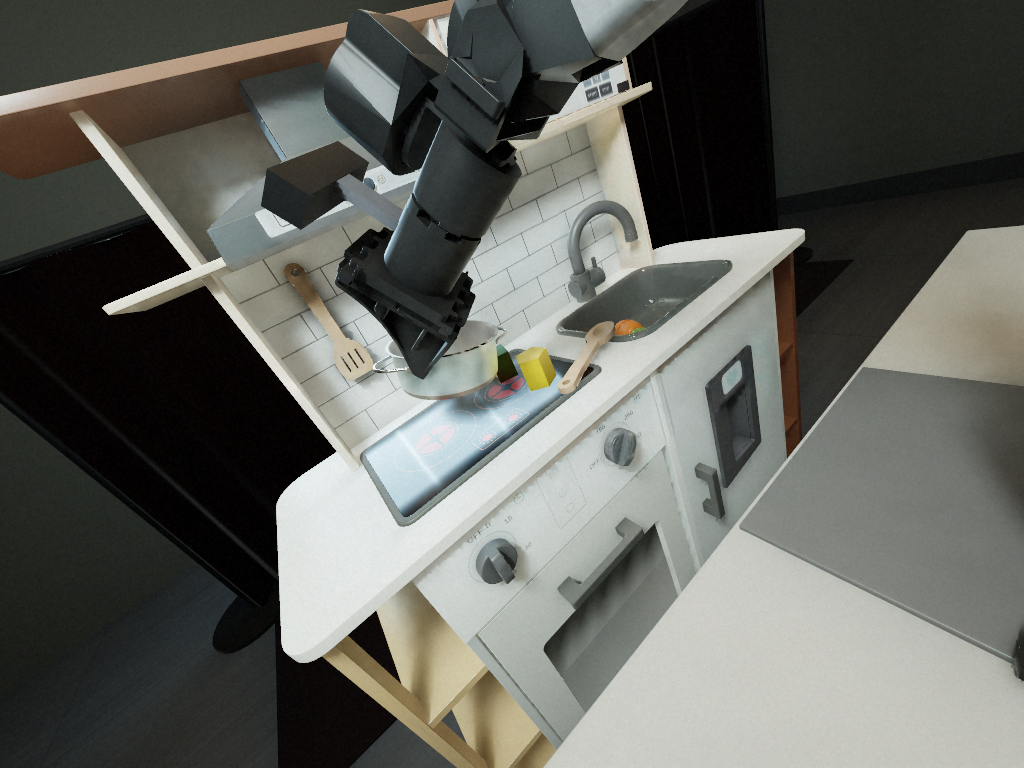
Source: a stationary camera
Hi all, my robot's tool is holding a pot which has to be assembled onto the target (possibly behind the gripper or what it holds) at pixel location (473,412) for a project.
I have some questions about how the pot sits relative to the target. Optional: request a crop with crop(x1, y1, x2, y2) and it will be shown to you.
crop(230, 260, 630, 660)
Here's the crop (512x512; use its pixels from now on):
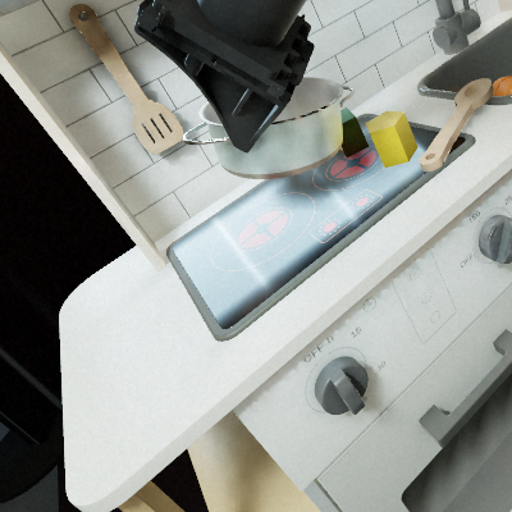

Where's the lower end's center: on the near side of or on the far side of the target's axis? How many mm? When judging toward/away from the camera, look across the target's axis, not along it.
Unclear from this view: probably between 21.0 mm to the near side and 9.0 mm to the near side. A closer look or another angle would help.

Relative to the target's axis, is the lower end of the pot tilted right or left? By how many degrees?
Left, 15°

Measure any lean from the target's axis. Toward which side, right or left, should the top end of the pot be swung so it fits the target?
left
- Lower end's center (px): x=283, y=153
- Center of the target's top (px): x=311, y=195
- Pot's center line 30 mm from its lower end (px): x=277, y=123
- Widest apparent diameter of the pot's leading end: 113 px
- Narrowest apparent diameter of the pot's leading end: 45 px
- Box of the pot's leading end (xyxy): [227, 131, 338, 180]
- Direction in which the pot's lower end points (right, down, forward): [0.12, 0.89, 0.43]
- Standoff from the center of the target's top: 57.1 mm
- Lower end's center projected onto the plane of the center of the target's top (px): x=310, y=202
